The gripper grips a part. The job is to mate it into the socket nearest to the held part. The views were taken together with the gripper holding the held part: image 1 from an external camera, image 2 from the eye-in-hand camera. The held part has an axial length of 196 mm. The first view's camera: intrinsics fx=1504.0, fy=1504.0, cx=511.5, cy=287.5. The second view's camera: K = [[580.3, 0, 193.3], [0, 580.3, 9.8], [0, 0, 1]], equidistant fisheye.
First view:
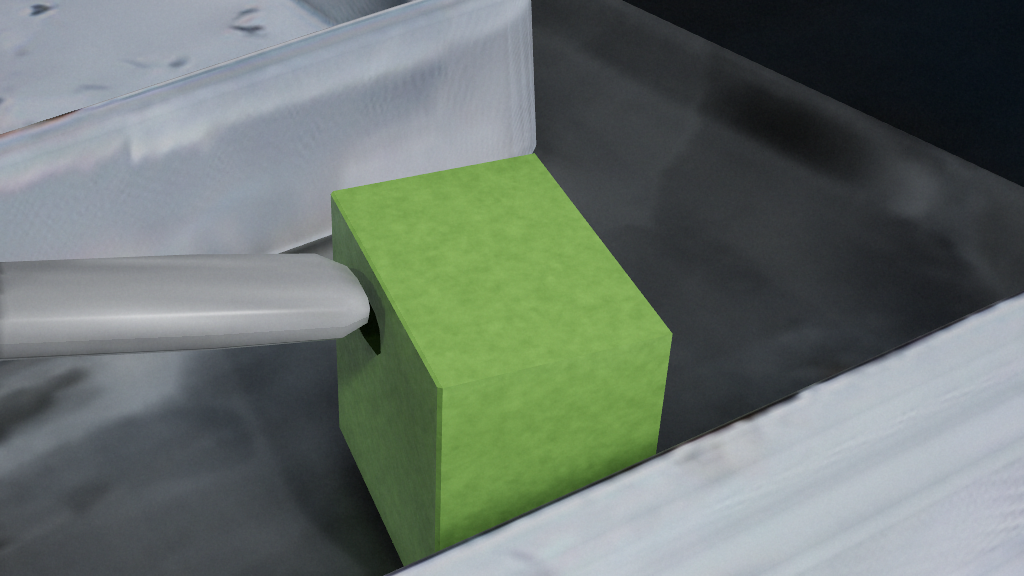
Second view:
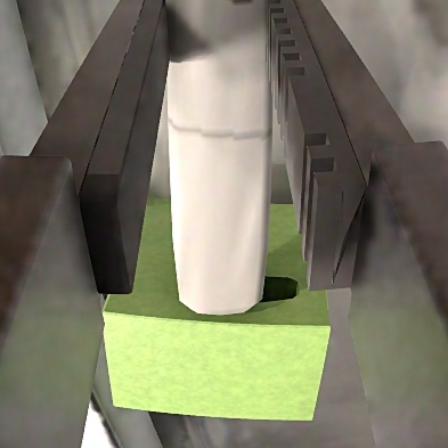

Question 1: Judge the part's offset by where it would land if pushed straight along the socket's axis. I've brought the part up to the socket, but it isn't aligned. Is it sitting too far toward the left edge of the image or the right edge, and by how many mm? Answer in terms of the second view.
The left edge, 9.6 mm

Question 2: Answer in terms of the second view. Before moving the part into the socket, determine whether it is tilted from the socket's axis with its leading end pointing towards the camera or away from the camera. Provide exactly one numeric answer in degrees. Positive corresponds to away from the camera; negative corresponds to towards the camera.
12

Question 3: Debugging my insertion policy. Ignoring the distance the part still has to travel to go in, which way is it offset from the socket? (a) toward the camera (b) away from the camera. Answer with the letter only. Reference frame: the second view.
a

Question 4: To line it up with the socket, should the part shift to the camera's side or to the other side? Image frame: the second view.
the other side
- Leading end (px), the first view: (360, 294)
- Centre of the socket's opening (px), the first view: (361, 310)
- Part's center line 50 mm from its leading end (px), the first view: (49, 307)
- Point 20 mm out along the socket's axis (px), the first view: (250, 334)
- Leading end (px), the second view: (220, 307)
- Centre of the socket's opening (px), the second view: (259, 288)
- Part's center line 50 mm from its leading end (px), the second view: (222, 151)
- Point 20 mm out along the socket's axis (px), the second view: (264, 227)
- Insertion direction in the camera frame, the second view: [0.00, 0.97, 0.23]
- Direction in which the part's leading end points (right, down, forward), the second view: [0.02, 0.91, 0.42]
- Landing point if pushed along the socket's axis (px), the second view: (220, 316)
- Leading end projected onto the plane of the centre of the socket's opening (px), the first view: (377, 290)
